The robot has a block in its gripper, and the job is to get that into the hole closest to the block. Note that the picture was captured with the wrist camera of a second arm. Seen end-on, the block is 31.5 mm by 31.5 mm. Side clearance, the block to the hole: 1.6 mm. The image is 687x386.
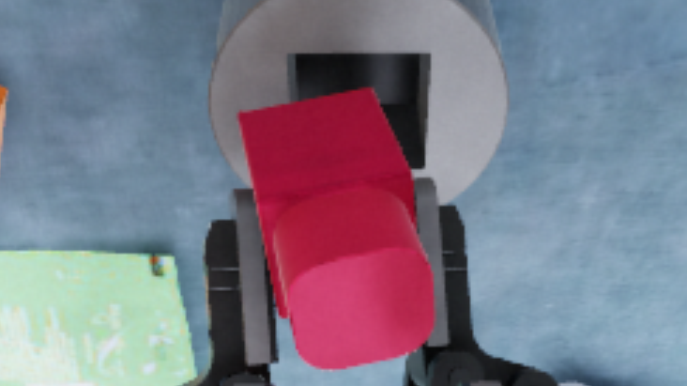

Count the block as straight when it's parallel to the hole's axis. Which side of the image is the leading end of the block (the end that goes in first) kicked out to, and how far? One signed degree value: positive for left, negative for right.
11°
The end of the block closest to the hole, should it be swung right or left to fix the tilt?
It should be swung right.
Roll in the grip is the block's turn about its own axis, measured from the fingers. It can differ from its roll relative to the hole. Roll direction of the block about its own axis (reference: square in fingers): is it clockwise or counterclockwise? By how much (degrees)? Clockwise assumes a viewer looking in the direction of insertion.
Counterclockwise, 9°
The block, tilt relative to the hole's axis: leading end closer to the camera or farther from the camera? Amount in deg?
Farther, 6°
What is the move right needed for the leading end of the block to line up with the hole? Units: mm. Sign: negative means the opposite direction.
11.0
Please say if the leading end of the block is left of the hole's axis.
Yes
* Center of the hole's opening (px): [359, 114]
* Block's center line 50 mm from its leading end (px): [355, 287]
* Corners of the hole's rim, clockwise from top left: [286, 53], [431, 52], [424, 169], [294, 171]
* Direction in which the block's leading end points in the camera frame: [-0.21, -0.63, 0.74]
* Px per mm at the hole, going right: 4.0
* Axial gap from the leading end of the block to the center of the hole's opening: 18.7 mm
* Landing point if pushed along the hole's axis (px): [315, 113]
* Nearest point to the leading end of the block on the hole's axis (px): [360, 159]
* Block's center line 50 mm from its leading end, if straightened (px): [308, 309]
